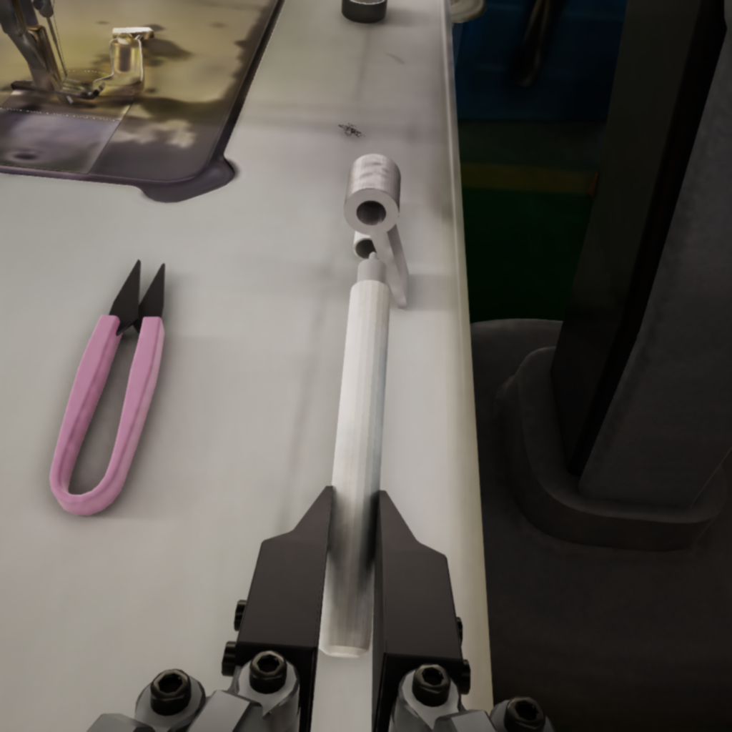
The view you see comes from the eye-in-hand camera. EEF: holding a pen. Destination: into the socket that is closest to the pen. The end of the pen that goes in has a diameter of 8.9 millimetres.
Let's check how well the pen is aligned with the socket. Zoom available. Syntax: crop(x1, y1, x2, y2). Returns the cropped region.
crop(270, 160, 460, 350)
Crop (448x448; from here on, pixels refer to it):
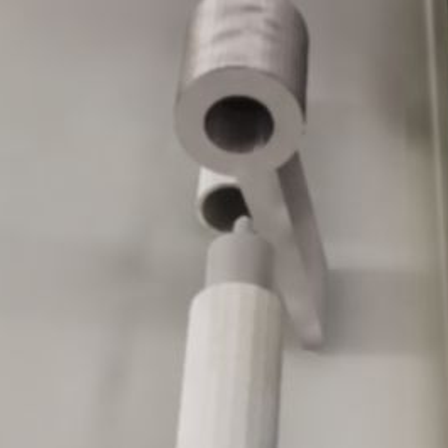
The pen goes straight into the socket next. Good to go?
Not yet. Swing the pen's tail end 9° nearer to the camera, pivoting on its leading end. Move the pen 2 mm to the left and 2 mm further from the camera. Then guide it straight in.
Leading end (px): (244, 218)
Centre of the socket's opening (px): (238, 125)
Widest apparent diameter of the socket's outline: 70 px
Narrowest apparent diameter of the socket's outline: 58 px
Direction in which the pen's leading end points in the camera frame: [0.06, -0.85, 0.52]
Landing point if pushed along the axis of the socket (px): (253, 114)
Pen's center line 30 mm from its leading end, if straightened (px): (230, 378)
